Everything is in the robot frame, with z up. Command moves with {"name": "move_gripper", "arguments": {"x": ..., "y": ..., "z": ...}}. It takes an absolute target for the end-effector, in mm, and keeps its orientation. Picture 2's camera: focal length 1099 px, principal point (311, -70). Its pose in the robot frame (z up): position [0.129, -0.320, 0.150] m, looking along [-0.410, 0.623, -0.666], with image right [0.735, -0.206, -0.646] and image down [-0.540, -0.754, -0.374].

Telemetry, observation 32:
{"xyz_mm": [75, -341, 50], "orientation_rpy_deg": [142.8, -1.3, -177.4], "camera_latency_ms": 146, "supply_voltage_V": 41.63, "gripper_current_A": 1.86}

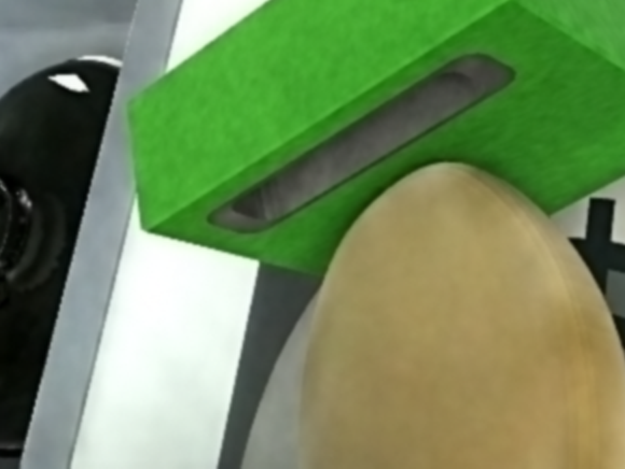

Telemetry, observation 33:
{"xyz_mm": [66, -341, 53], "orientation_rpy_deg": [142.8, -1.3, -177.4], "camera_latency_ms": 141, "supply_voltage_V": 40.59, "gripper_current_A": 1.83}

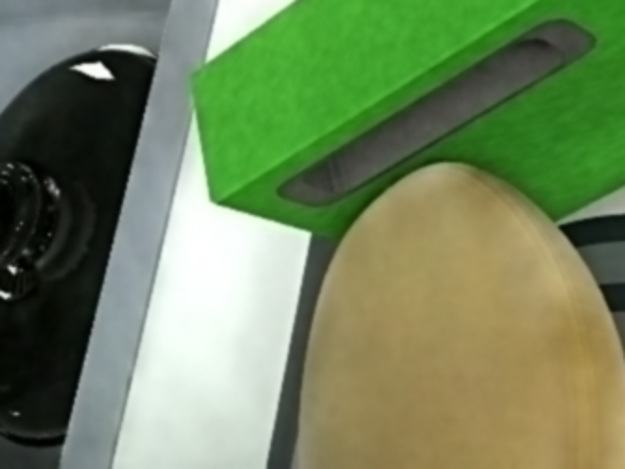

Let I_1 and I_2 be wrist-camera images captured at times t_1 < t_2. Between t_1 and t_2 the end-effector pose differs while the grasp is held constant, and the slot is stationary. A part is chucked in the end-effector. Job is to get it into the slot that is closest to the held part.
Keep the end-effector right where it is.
{"name": "move_gripper", "arguments": {"x": 66, "y": -341, "z": 53}}
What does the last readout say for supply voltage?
40.59 V
